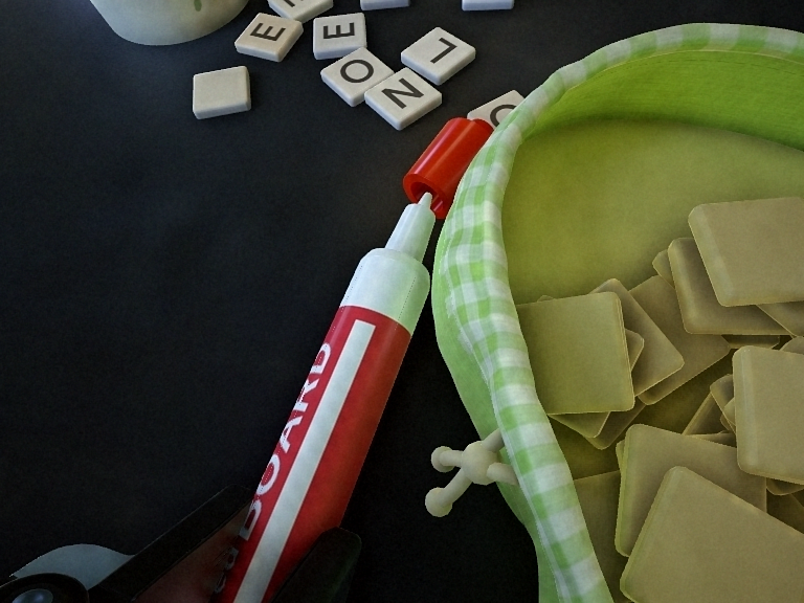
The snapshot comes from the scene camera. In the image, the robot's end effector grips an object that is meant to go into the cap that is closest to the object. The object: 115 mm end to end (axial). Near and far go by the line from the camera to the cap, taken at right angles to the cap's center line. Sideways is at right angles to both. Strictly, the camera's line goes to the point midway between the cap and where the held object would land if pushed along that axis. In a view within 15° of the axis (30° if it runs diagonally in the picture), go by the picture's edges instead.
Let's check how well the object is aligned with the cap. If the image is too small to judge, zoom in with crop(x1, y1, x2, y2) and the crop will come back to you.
crop(300, 130, 460, 290)
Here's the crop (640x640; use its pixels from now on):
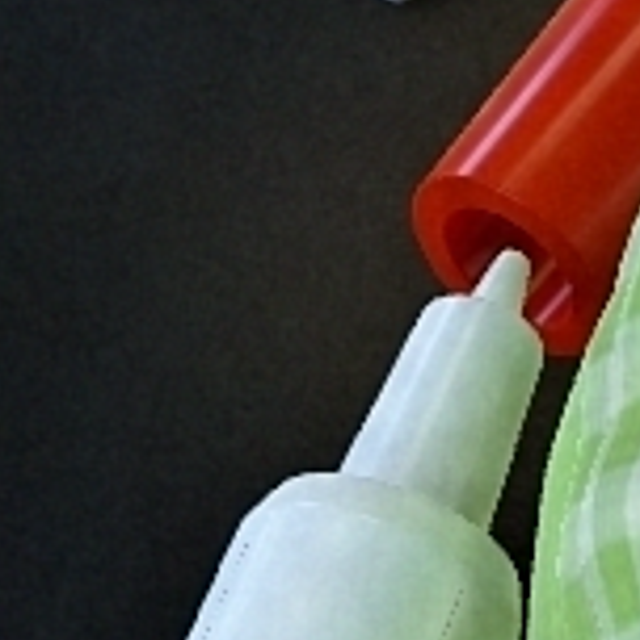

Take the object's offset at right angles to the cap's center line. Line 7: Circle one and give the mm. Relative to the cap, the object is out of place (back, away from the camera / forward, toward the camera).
Forward, toward the camera, 7.1 mm

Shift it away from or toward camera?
Away

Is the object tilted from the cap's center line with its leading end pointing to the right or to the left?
Left

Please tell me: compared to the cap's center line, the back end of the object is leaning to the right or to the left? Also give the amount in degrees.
15° right

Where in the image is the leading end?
[516, 257]

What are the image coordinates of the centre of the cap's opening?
[507, 269]

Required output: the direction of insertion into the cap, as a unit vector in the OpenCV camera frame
[0.59, -0.74, 0.33]

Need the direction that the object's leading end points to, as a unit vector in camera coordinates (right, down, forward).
[0.35, -0.86, 0.37]

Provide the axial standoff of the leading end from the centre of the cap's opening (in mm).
3.0

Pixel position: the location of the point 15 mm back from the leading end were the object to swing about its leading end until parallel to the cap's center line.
[375, 420]

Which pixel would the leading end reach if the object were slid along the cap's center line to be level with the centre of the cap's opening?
[542, 226]
